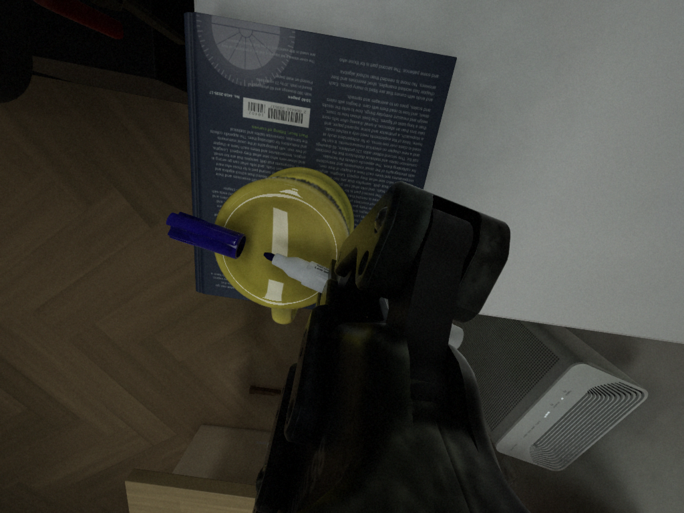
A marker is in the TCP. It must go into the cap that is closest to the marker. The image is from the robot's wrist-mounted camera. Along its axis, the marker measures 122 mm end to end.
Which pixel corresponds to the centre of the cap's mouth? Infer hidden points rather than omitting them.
(241,246)
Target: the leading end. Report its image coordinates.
(263,253)
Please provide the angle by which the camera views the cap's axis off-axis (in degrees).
77
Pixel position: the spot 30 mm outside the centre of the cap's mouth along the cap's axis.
(290,263)
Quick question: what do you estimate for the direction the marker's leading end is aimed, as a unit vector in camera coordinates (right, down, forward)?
[-0.92, -0.39, 0.08]
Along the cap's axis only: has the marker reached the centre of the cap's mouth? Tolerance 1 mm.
no
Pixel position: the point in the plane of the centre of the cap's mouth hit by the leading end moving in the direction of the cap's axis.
(241,246)
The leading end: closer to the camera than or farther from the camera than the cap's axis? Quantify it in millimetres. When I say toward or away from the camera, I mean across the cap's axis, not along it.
Unclear from this view: probably between 5 mm closer and 5 mm farther. I'd look again from closer, or from another side.
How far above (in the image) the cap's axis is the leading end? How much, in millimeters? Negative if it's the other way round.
0
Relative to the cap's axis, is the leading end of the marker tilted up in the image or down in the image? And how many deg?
5° up
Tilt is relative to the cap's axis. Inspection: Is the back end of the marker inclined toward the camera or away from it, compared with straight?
The back end is inclined 11° toward the camera.
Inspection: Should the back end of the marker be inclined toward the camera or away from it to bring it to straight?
The back end should be inclined 11° away from the camera.
